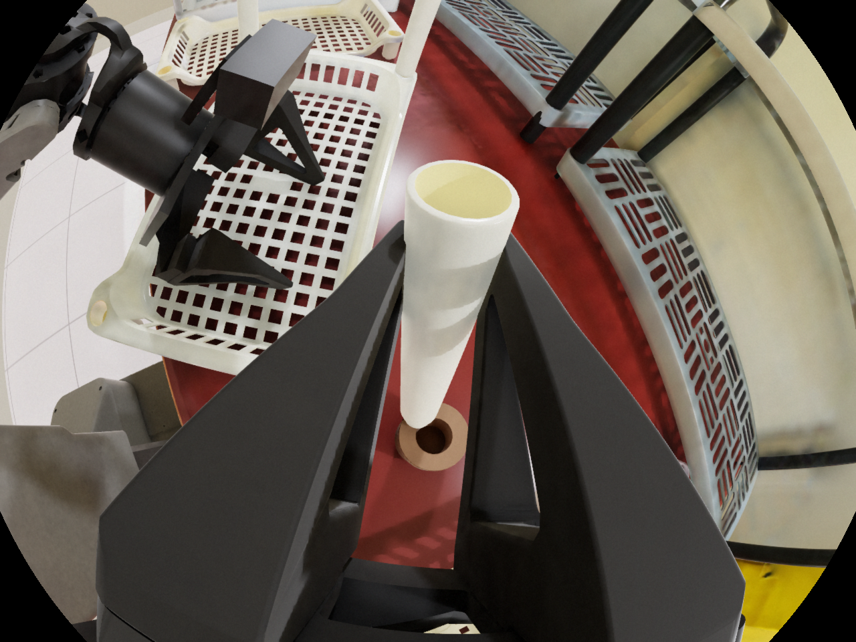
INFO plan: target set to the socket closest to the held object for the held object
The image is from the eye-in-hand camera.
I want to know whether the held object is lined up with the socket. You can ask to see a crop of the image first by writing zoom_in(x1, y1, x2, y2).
zoom_in(350, 340, 480, 470)
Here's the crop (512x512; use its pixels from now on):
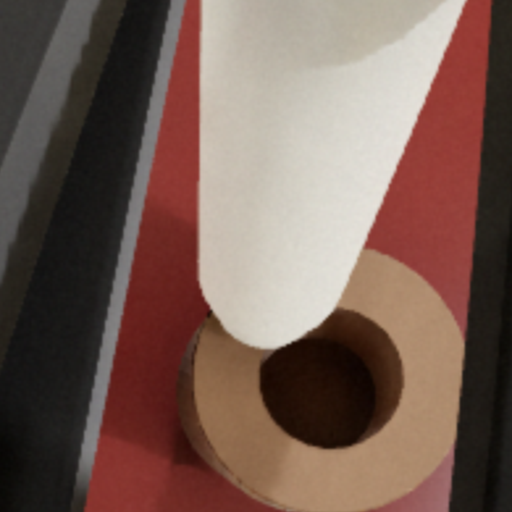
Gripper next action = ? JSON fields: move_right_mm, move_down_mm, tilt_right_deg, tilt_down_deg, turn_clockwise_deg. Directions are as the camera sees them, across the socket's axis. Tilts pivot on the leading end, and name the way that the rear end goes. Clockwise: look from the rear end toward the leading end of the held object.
{"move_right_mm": 9.3, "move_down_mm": 11.2, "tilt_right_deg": -1, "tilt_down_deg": 6, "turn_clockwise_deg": 0}
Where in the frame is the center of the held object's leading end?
(266, 297)
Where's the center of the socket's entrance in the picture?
(331, 377)
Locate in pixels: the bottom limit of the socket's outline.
(331, 449)
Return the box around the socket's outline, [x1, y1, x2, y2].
[258, 307, 403, 449]
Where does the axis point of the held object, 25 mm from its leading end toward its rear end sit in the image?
(277, 245)
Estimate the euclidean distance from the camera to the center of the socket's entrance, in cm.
18.1 cm
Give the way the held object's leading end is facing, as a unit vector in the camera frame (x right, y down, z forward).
[-0.08, 0.53, 0.85]
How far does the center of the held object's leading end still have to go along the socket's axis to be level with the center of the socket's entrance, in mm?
Can't tell exactly from nearly end-on: probably 0 to 18 mm. A side view would settle it.
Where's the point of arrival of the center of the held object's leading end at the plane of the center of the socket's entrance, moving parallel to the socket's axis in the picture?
(265, 300)
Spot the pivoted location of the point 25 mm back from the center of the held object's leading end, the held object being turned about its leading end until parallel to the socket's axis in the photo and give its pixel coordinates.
(273, 264)
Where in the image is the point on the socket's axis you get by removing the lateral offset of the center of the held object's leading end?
(332, 376)
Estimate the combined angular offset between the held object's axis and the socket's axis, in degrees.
6°
